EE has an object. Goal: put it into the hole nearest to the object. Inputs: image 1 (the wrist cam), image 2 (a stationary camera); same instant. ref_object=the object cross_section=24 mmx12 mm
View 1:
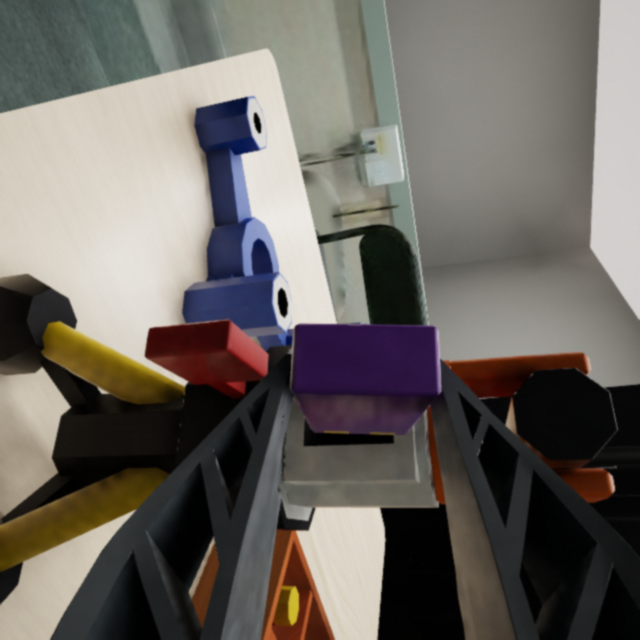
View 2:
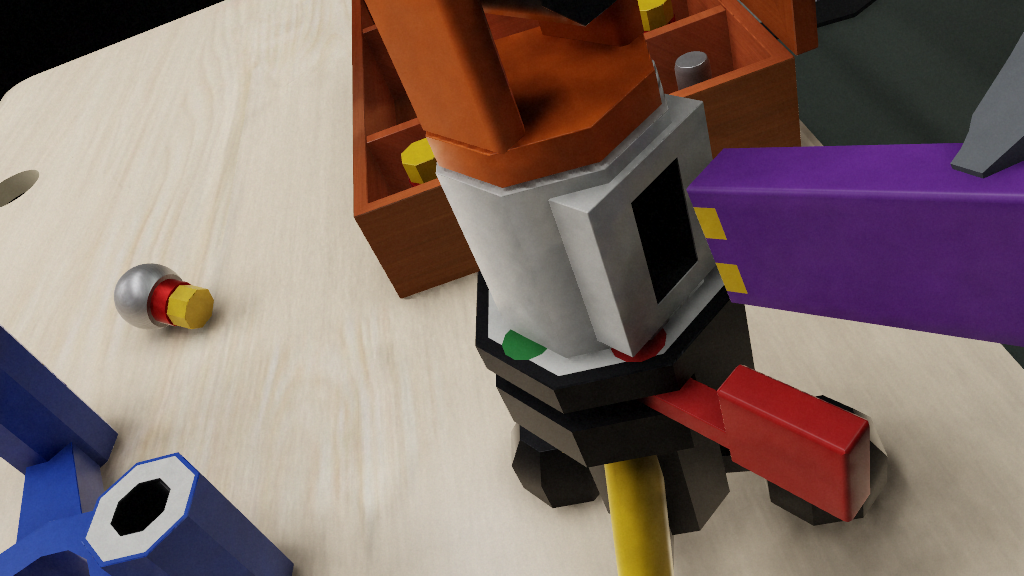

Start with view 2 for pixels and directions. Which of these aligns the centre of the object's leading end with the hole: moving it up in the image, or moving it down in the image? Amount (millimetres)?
down, 4 mm
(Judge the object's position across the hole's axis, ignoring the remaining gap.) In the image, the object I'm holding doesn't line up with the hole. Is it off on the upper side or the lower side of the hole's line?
upper
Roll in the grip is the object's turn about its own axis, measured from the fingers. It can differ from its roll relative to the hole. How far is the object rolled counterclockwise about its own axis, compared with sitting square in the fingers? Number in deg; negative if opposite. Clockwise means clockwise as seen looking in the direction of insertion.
0
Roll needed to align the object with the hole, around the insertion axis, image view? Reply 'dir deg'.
ccw 2
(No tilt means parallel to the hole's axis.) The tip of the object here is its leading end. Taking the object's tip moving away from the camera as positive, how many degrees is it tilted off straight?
8°
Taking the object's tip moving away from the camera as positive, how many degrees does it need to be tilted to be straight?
-8°
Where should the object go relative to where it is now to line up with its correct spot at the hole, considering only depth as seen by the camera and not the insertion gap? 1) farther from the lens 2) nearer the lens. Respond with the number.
1
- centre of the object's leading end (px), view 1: (359, 410)
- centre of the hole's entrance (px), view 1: (347, 420)
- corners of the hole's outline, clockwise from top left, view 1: (304, 399), (392, 394), (394, 443), (303, 446)
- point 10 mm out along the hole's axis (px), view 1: (338, 412)
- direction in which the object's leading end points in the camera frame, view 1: [0.05, 0.34, 0.94]
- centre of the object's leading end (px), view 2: (725, 227)
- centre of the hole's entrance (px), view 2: (667, 234)
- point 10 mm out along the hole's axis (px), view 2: (714, 250)
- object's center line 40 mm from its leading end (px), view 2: (992, 245)
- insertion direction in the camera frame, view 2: [-0.68, -0.32, 0.66]
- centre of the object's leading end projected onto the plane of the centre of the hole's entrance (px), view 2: (662, 207)
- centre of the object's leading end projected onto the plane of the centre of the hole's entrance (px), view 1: (369, 420)
